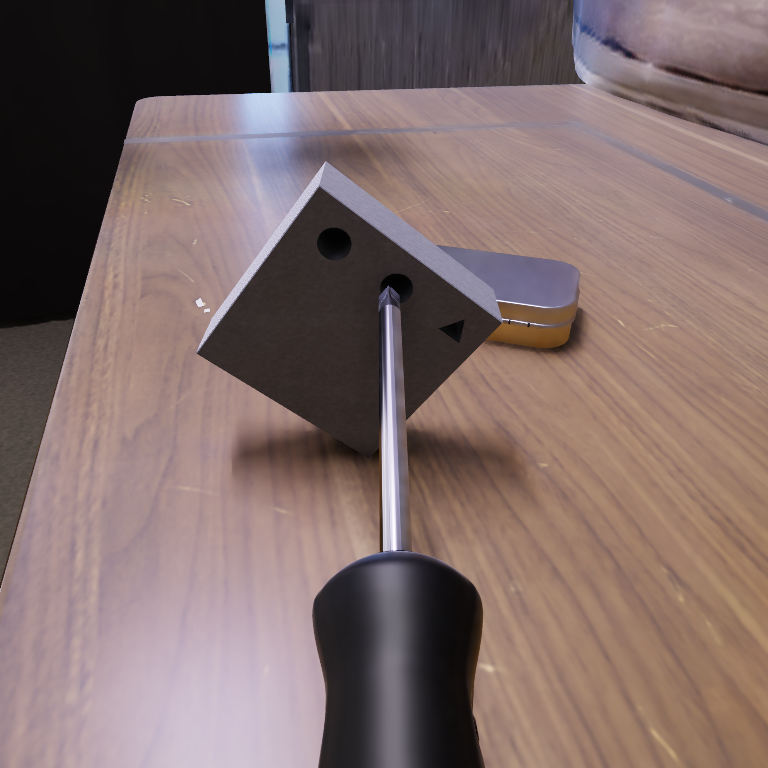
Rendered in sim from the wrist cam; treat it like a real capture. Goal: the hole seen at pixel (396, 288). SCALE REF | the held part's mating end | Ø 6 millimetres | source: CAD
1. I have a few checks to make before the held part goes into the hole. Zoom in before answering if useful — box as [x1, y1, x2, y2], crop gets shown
[280, 140, 460, 320]
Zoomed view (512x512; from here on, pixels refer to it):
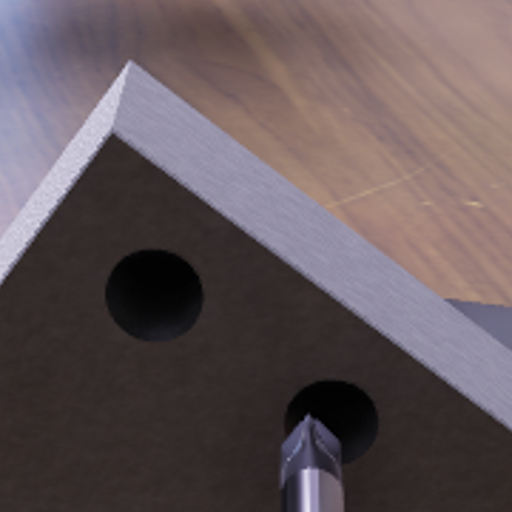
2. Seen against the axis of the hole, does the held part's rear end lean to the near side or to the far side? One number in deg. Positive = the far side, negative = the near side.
5
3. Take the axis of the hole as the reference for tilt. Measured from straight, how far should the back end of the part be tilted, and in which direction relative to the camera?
5°, toward the camera
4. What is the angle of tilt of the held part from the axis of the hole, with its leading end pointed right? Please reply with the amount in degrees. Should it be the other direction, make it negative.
-1
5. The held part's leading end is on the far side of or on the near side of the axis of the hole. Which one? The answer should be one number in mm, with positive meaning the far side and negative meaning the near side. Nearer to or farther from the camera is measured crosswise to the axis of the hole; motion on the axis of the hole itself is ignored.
-11
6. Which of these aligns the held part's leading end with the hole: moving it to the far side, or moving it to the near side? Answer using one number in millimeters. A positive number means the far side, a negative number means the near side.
11
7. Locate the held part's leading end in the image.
[309, 421]
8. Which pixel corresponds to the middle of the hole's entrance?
[331, 423]
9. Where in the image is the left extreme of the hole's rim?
[283, 424]
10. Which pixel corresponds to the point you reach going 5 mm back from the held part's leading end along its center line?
[310, 446]
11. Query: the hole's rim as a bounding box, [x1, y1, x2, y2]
[284, 379, 378, 466]
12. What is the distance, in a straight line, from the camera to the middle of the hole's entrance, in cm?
23.1 cm
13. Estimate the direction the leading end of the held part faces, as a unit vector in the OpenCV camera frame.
[-0.01, -0.61, 0.79]
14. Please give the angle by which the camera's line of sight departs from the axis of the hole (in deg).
25°
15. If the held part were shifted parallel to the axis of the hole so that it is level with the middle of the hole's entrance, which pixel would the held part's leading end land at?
[310, 330]
